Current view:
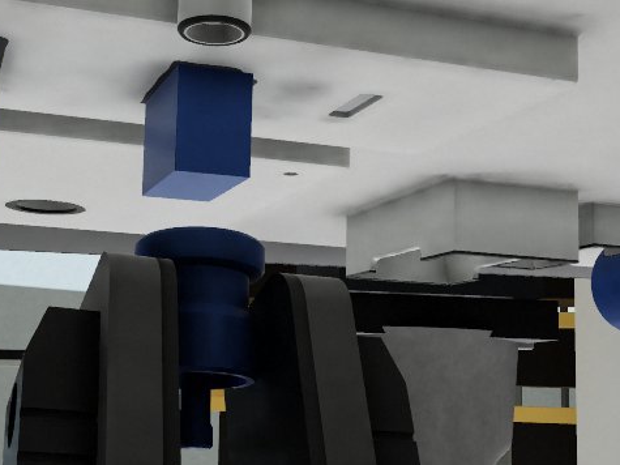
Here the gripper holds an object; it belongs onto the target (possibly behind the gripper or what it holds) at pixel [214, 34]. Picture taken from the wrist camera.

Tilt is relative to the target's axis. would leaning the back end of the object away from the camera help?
yes

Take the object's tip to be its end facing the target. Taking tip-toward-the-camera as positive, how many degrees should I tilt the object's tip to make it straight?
9 degrees

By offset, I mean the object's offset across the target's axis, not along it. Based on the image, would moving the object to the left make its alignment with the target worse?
Yes

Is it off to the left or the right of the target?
left

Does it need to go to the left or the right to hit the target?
right
